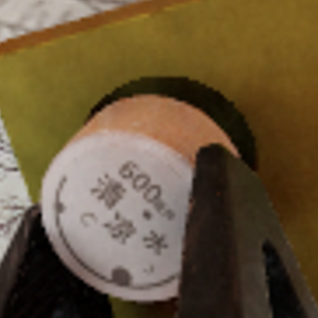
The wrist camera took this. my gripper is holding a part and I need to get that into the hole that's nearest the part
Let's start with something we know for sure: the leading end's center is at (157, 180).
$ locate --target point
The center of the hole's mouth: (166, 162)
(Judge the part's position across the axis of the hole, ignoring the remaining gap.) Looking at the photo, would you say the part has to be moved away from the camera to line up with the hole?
No

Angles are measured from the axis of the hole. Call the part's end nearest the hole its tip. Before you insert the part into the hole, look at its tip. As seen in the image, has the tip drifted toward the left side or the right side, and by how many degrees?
The right side, 11.8 degrees

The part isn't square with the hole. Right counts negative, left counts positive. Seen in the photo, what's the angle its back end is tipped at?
11.8°

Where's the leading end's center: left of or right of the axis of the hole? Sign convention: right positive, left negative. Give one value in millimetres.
-0.7
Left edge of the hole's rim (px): (78, 141)
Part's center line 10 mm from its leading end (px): (137, 206)
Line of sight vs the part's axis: 30.2°
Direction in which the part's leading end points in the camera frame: [0.36, -0.24, 0.90]
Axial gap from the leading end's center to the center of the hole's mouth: 3.9 mm
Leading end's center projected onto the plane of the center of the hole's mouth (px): (160, 171)
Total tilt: 12.6°
